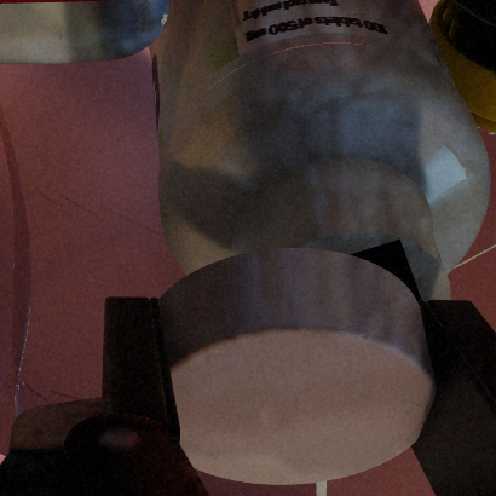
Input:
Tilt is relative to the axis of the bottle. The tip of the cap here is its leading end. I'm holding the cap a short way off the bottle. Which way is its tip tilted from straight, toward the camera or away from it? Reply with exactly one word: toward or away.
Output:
toward

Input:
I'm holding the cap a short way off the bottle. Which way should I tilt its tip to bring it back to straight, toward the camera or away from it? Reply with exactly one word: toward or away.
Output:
away

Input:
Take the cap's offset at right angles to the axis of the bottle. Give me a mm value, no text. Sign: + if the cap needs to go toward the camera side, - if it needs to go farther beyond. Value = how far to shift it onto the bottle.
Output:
-9.0

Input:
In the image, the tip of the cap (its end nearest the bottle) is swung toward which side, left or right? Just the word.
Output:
right

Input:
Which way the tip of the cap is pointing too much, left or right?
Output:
It points too much to the right.

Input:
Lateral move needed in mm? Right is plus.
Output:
10.3 mm

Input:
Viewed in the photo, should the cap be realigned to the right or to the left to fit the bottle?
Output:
Right

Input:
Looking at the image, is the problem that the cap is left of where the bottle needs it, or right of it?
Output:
It's left of it.
